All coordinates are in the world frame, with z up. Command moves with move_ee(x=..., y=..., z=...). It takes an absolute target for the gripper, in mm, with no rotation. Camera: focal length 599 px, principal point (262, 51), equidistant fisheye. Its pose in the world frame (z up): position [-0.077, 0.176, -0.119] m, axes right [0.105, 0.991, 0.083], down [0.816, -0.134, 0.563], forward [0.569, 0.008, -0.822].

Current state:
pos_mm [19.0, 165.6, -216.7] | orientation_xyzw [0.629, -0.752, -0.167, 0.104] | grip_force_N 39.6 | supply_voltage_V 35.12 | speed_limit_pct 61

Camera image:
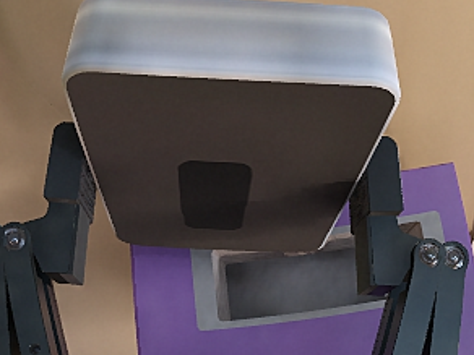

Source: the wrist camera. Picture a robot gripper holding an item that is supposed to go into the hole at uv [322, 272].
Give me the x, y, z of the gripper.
[19.0, 165.6, -216.7]

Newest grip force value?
39.6 N

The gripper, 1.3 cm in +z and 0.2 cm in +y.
move_ee(x=19.0, y=167.6, z=-203.7)

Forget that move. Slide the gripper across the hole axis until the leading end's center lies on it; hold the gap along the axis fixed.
move_ee(x=27.3, y=193.5, z=-200.8)
